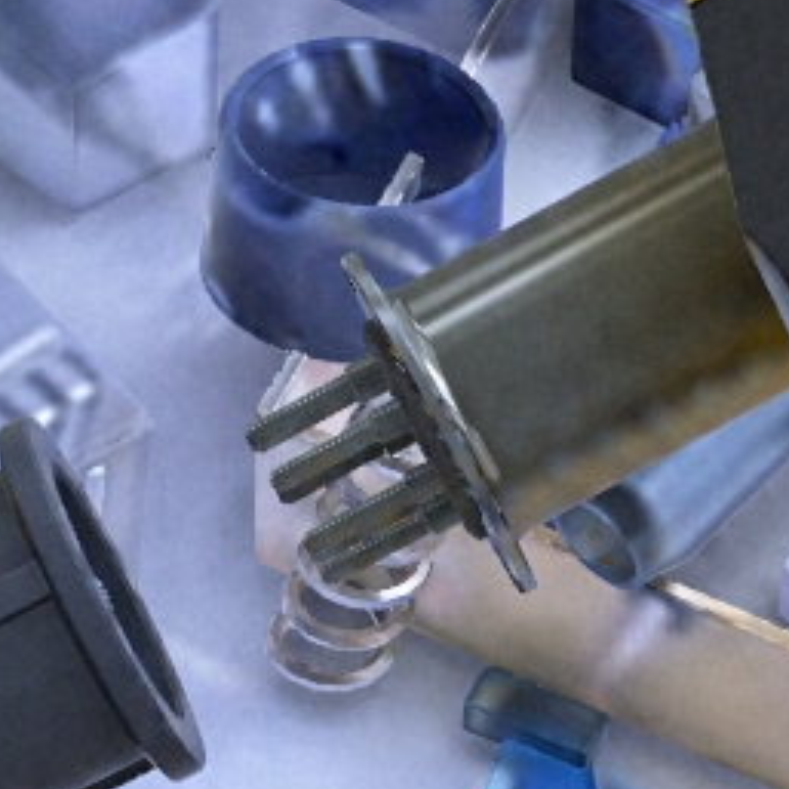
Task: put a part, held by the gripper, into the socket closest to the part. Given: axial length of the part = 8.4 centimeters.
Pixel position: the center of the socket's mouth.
(116, 590)
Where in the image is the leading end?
(283, 507)
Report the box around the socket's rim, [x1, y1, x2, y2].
[52, 464, 180, 717]
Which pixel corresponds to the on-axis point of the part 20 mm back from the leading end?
(517, 379)
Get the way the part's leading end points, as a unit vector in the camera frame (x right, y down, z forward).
[-0.88, 0.48, 0.02]
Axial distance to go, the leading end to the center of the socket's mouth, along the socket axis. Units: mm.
14.1 mm
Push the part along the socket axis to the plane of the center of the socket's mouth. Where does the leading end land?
(116, 590)
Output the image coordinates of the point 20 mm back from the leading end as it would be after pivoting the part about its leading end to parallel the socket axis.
(522, 388)
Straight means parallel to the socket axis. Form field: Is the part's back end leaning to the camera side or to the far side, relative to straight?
The back end leans 4° to the far side.
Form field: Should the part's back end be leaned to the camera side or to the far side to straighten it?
The back end should be leaned 4° to the camera side.
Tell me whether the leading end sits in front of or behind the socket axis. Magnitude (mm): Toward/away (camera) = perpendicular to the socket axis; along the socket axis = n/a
Can't tell exactly from this view: somewhere between 4.0 mm in front and 7.0 mm behind. I'd look again from closer, or from another side.
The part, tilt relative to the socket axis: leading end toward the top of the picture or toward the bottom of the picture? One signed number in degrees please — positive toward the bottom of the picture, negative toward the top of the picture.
2
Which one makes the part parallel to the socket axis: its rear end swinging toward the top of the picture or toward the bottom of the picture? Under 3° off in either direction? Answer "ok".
ok
